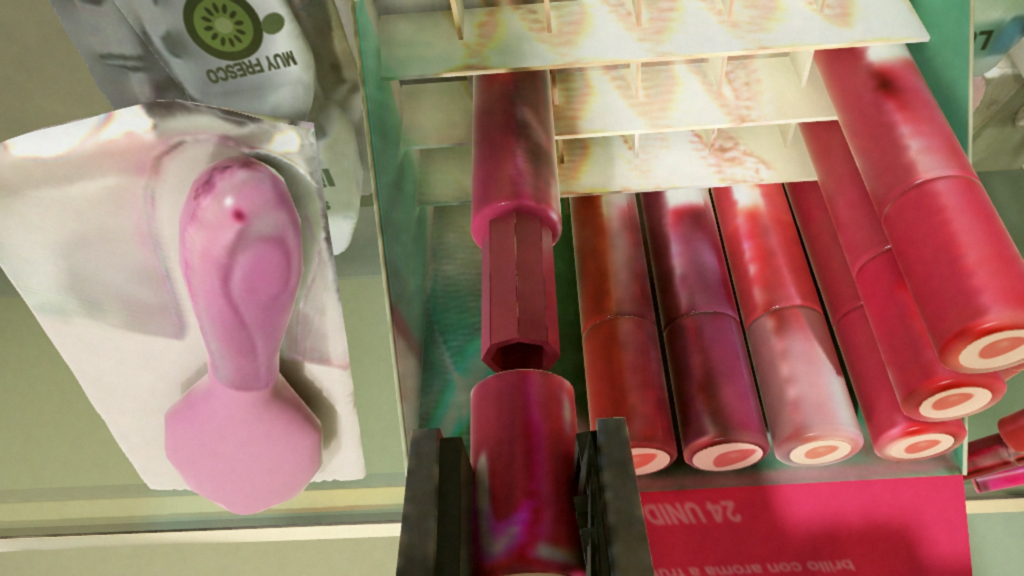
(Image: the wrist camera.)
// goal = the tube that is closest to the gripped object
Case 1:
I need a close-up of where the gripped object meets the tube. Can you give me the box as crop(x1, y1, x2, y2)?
crop(330, 166, 740, 576)
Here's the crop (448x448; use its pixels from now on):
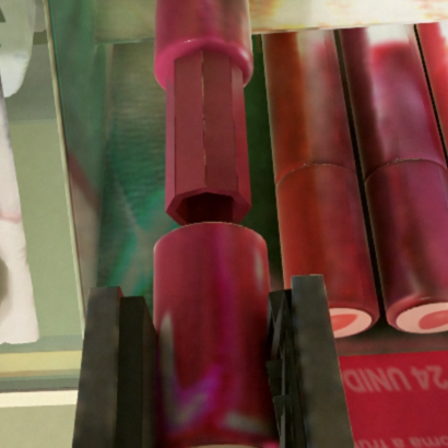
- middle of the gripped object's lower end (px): [210, 248]
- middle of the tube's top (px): [208, 209]
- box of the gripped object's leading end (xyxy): [153, 220, 266, 272]
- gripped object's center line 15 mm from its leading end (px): [214, 344]
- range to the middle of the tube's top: 12.1 cm
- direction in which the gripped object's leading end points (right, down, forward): [-0.03, -0.81, 0.58]
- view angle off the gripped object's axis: 62.7 degrees
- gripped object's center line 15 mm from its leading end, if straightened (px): [213, 344]
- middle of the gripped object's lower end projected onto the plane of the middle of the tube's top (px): [209, 221]

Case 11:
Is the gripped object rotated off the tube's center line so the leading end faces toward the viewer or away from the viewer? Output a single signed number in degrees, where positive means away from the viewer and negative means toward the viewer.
-0.4

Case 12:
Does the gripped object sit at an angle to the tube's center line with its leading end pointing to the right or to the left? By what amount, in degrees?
0.4 degrees left

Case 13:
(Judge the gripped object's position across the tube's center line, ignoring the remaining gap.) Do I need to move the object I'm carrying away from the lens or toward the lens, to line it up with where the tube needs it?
I need to move it toward the lens.

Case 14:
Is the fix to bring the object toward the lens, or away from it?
Toward the lens, 3 mm.
